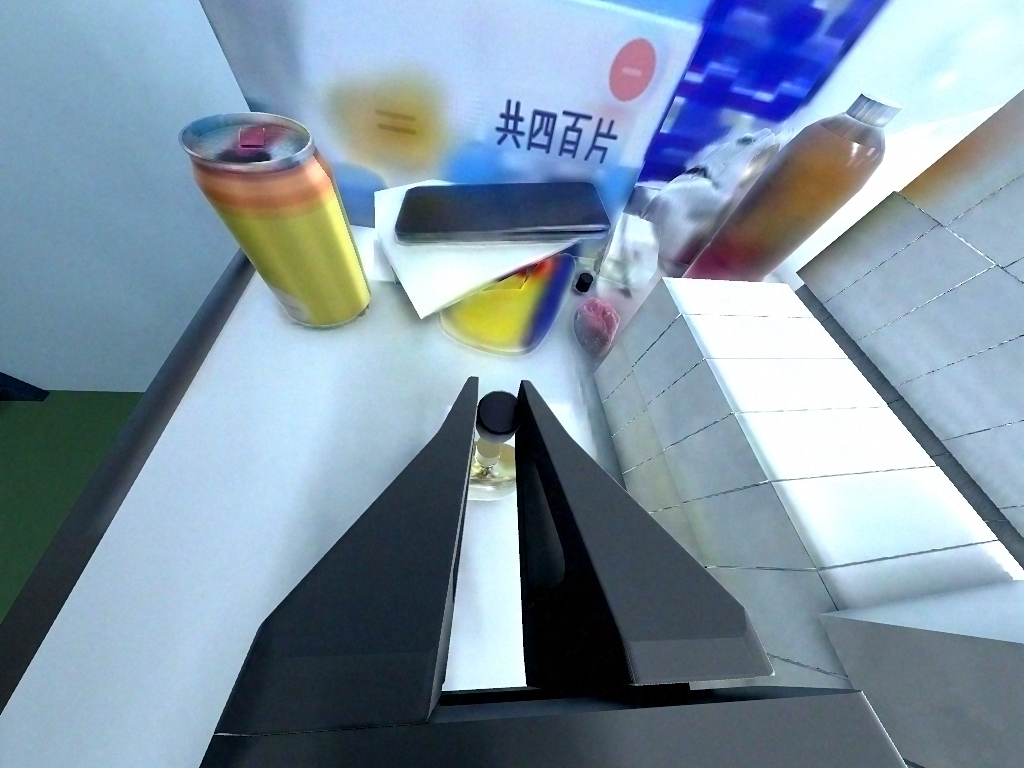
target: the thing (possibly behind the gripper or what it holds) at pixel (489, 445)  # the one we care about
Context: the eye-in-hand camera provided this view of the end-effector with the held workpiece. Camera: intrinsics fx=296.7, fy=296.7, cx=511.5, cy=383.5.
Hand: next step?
Swing the held workpiece's top 8 deg away from the viewer, pivoting on its leading end. Shift the held workpiece 2 mm away from the viewer. Then guide it straight on.
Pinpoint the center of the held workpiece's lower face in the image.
[496, 422]
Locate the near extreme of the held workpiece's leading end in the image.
[491, 443]
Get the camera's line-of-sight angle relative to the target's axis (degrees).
20 deg
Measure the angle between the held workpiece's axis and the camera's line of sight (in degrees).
16 deg
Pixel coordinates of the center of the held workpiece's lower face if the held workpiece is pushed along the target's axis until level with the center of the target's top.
[489, 449]
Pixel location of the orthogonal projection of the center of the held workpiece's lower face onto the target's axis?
[496, 418]
